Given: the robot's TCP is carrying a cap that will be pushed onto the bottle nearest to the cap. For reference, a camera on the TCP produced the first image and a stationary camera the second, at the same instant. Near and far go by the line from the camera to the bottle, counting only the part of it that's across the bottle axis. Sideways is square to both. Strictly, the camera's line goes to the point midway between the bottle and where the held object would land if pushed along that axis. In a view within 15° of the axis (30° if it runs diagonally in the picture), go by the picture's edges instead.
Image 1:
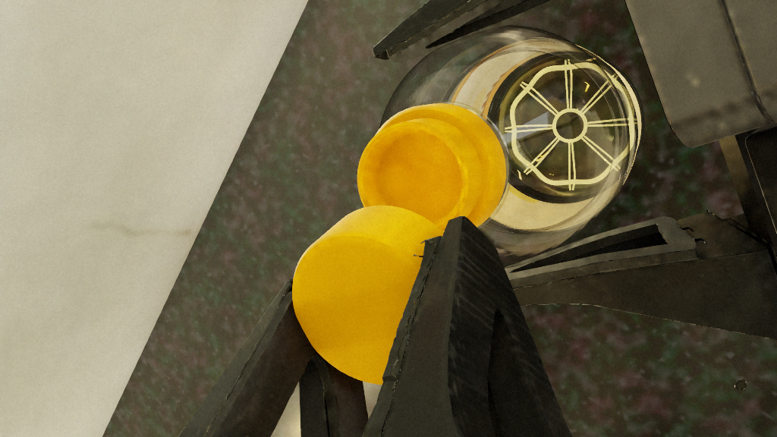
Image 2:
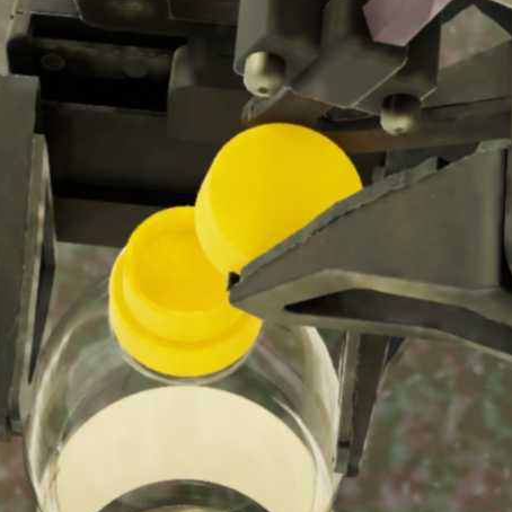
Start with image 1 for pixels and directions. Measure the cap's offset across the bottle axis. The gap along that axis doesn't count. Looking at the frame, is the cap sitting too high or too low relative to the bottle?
Too low
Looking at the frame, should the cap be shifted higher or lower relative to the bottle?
Higher
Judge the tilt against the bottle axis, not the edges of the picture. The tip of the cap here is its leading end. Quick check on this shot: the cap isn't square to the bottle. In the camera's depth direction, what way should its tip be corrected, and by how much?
Away from the camera, 6.9°
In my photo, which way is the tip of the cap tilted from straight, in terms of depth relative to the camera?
Toward the camera
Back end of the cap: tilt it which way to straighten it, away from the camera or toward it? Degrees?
Toward the camera, 6.9°
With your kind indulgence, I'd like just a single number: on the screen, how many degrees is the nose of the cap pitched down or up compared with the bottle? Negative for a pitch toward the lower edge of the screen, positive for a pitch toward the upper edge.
+9.5°
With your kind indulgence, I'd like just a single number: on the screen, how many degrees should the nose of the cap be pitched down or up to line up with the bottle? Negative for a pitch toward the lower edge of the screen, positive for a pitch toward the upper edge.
-9.5°
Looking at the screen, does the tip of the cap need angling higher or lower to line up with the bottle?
Lower
